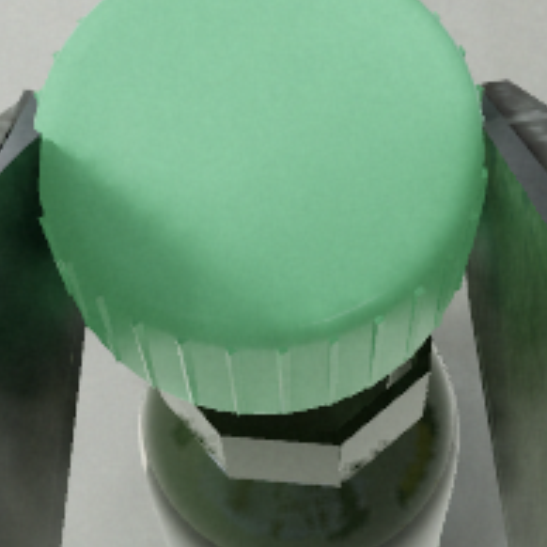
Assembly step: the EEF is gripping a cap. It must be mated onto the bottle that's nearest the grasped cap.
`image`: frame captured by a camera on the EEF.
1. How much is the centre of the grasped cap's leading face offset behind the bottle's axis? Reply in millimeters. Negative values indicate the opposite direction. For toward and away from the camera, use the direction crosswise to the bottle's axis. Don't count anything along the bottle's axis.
-2
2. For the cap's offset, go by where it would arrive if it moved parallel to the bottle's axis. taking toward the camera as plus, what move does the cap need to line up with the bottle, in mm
-2 mm
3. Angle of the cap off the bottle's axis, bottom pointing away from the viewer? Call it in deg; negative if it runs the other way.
2
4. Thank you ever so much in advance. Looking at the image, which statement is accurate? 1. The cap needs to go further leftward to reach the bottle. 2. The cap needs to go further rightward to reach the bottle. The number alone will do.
2
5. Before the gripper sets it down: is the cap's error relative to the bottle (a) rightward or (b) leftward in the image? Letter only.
b
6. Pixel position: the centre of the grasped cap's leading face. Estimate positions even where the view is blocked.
(262, 215)
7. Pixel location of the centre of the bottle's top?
(293, 303)
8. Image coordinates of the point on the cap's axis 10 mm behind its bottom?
(259, 165)
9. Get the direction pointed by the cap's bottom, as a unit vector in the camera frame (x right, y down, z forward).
[0.04, 0.48, 0.87]
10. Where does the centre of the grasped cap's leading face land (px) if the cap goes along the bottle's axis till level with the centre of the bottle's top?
(271, 322)
